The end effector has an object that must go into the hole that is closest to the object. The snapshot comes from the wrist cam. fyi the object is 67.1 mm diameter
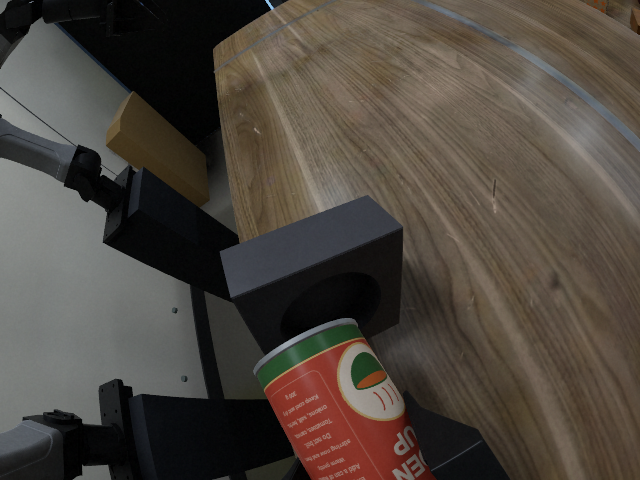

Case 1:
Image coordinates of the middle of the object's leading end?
(305, 349)
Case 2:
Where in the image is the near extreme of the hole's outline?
(319, 281)
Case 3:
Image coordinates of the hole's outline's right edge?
(380, 289)
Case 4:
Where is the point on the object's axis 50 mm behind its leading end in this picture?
(348, 423)
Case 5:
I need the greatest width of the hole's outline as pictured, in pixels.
110 px
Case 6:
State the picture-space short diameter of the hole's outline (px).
64 px
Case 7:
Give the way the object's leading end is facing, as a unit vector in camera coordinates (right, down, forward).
[-0.47, -0.73, 0.50]
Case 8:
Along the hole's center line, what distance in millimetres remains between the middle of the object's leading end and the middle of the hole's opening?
13.0 mm
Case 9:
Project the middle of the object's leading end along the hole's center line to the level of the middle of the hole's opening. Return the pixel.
(298, 333)
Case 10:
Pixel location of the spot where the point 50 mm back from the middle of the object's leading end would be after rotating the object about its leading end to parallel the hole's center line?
(341, 422)
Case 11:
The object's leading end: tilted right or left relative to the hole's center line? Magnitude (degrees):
left, 2°
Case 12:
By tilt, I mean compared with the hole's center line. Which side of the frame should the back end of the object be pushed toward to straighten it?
Left
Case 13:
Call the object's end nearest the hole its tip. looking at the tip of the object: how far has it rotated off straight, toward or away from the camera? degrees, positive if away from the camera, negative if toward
-18°
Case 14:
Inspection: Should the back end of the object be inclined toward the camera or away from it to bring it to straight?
The back end should be inclined 18° toward the camera.
